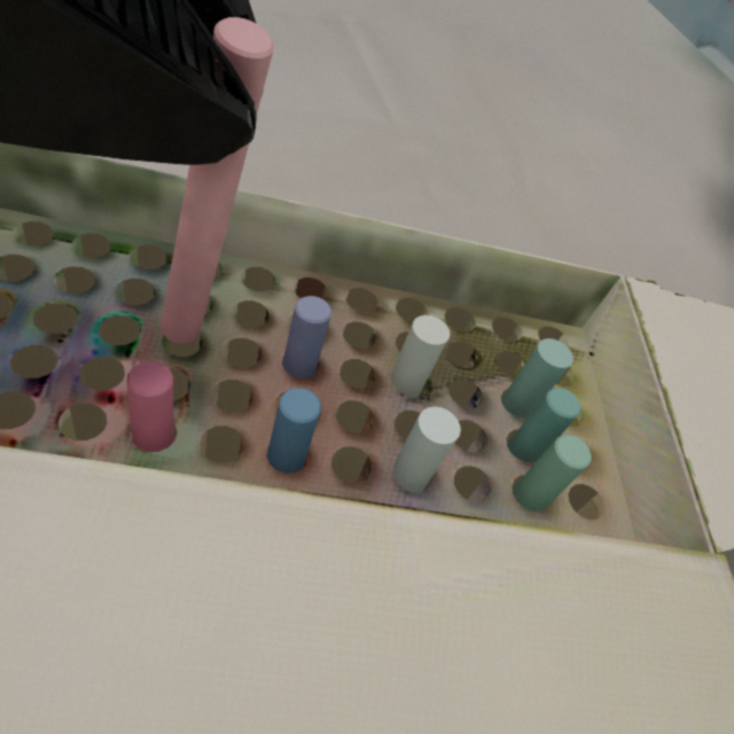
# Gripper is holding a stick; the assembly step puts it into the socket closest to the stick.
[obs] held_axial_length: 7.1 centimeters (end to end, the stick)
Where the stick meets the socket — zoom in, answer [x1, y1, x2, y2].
[70, 170, 260, 360]
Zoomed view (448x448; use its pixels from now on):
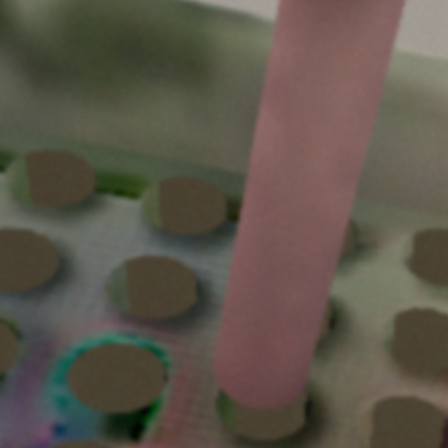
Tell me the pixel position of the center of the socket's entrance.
(263, 404)
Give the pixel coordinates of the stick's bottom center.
(260, 370)
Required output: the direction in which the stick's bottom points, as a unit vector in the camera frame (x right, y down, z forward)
[-0.36, 0.49, 0.79]
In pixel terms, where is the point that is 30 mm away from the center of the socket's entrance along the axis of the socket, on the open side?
(268, 165)
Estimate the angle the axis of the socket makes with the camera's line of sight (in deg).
40
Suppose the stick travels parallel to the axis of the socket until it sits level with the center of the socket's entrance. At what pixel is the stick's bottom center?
(260, 402)
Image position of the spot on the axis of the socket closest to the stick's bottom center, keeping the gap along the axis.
(264, 371)
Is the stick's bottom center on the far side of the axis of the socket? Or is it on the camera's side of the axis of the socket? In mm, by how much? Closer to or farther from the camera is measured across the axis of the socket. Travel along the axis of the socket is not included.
0 mm
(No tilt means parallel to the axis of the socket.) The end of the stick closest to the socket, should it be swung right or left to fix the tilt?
It should be swung right.
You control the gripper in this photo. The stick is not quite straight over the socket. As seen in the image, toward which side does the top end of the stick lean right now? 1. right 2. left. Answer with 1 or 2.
1
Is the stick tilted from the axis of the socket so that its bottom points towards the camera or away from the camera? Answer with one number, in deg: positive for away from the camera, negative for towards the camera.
8
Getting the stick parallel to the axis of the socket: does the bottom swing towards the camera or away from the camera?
towards
